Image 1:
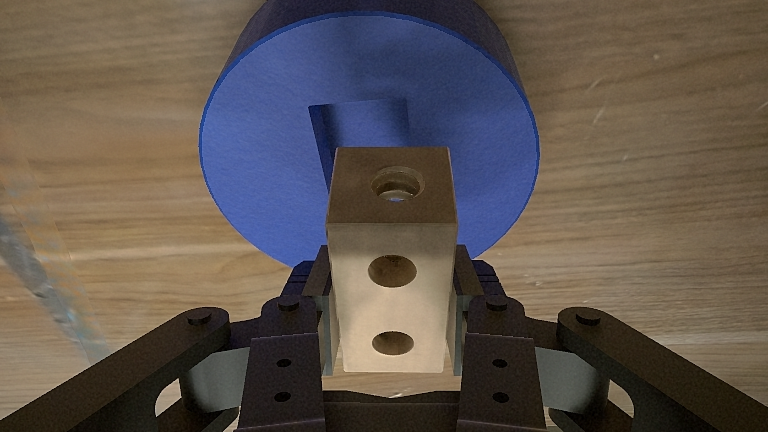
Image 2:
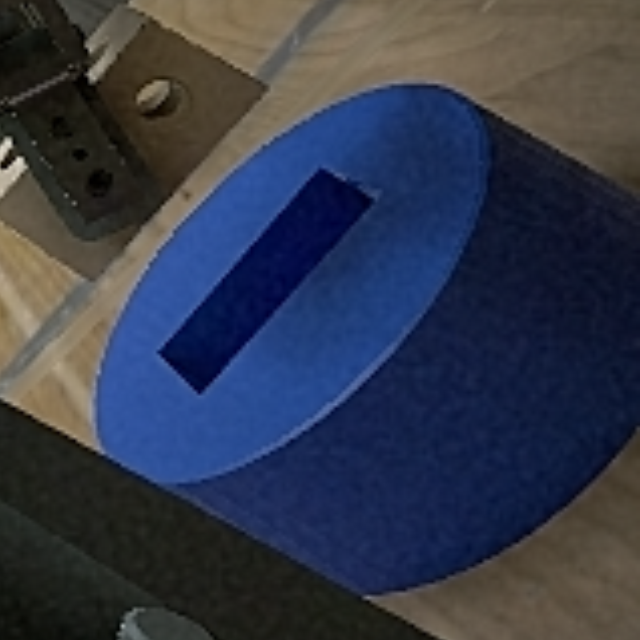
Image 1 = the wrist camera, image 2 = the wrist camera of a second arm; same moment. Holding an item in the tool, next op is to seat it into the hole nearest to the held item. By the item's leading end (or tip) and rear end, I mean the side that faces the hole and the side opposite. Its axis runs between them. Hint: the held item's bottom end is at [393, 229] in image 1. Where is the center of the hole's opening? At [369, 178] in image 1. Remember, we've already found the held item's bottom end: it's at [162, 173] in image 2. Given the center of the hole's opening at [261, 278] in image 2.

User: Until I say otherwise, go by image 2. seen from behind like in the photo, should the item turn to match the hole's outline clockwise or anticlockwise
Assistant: anticlockwise
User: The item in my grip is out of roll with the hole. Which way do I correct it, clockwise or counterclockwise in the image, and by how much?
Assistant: Counterclockwise, by 5°.
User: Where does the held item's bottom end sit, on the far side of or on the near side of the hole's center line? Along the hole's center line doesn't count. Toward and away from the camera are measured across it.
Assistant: near side
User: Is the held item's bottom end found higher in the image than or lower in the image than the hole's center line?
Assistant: higher
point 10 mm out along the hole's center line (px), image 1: [368, 196]
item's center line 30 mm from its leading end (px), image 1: [392, 310]
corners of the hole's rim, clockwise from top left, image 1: [307, 105], [406, 97], [419, 236], [339, 242]
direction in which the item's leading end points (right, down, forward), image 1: [0.02, -0.68, 0.74]
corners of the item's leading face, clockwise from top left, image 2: [230, 65], [271, 88], [93, 284], [69, 247]
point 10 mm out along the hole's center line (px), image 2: [224, 255]
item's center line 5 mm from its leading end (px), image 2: [144, 162]
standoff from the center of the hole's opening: 37.0 mm
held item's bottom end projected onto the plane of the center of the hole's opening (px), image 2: [304, 260]
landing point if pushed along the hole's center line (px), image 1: [393, 155]
